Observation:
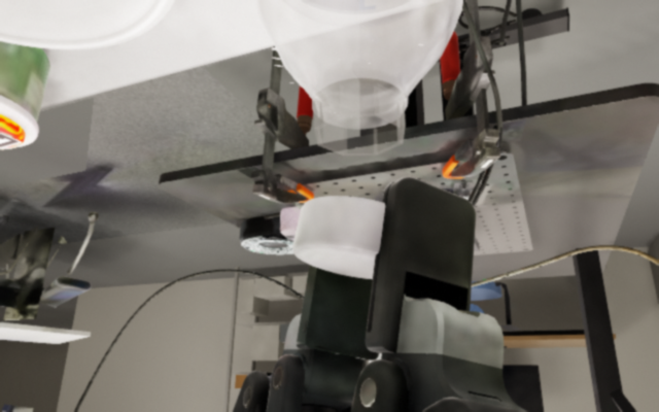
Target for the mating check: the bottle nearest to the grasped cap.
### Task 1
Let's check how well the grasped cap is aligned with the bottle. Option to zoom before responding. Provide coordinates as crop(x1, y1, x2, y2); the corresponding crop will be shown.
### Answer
crop(220, 100, 470, 350)
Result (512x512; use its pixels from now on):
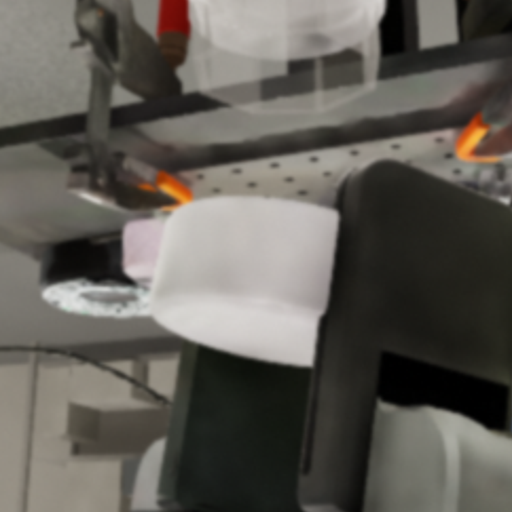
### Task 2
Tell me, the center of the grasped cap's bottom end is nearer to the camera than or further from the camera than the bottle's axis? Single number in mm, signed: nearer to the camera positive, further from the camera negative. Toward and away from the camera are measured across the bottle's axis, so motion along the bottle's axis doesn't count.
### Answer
-2.8
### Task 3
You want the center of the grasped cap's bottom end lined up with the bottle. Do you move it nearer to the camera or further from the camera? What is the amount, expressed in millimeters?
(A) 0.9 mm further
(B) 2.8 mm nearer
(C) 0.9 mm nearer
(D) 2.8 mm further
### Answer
B
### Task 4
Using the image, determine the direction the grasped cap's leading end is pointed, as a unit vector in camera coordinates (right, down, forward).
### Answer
[0.18, -0.92, 0.33]
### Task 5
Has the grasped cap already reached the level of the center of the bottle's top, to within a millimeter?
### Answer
no
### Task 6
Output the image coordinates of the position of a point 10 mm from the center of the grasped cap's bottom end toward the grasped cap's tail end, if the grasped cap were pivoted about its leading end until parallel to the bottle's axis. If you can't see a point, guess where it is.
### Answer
(287, 321)
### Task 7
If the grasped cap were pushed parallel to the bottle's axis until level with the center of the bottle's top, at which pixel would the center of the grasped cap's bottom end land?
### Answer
(286, 84)
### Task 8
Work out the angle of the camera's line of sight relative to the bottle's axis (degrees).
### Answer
62
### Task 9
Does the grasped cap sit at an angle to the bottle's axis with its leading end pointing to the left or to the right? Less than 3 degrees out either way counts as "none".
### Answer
right
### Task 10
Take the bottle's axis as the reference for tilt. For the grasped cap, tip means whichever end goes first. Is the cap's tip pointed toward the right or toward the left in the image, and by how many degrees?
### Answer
Toward the right, 10°
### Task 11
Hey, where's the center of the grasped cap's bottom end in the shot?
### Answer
(287, 240)
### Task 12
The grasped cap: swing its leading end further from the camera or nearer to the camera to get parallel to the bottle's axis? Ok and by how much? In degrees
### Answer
1 degree nearer
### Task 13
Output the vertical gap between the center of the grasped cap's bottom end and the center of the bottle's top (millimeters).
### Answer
21.1
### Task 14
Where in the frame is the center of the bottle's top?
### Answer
(287, 73)
